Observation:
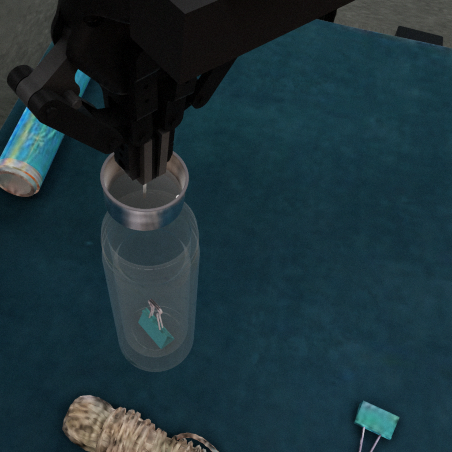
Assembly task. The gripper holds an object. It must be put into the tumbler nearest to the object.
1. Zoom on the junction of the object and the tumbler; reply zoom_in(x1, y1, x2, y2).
zoom_in(80, 140, 240, 300)
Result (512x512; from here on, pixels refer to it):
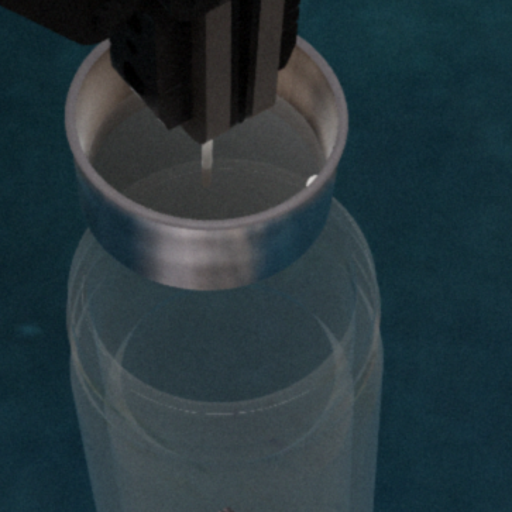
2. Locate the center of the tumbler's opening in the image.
(223, 281)
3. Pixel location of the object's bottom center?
(206, 185)
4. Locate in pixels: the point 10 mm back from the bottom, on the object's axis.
(207, 153)
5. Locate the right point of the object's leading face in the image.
(332, 181)
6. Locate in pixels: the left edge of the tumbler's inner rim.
(84, 290)
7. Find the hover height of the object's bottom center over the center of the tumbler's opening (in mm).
30.1 mm
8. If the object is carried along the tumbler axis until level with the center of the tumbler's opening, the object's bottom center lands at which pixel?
(212, 270)
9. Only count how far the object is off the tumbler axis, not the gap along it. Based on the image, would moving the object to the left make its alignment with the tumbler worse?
Yes
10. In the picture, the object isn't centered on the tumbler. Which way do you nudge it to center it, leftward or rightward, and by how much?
Rightward, 2.0 mm
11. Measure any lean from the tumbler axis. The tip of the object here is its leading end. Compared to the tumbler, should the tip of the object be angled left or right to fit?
Right.
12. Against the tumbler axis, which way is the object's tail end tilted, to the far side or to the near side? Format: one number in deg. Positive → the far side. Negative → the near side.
1.8
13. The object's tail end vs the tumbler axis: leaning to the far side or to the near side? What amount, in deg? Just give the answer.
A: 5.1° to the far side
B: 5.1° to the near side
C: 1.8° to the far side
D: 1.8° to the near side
C
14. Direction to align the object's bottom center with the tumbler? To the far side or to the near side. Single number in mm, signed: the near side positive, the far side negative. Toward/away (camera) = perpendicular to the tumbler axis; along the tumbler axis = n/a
2.9
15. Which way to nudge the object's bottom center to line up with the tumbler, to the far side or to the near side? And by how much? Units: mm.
near side, 2.9 mm
